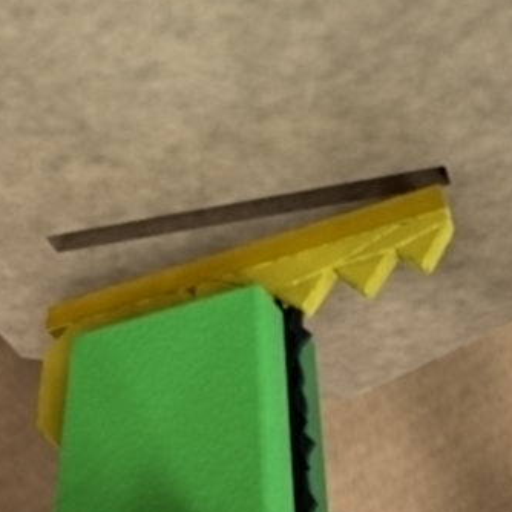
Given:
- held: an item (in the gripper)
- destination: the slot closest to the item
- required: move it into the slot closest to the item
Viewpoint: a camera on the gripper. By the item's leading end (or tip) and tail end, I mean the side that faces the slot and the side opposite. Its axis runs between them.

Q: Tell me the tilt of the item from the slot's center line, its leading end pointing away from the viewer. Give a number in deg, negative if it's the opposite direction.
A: 1
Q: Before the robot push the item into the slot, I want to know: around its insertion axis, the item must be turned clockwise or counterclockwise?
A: Clockwise
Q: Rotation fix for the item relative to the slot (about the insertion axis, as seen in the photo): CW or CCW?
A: CW
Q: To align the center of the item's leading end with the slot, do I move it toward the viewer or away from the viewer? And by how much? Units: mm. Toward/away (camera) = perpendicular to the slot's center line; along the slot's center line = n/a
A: 0.5 mm away
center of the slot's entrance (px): x=238, y=212
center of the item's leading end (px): x=236, y=254
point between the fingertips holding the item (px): x=197, y=343
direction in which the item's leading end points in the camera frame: [-0.03, -0.73, 0.69]
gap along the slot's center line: 6.7 mm
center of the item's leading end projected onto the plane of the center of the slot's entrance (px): x=239, y=209
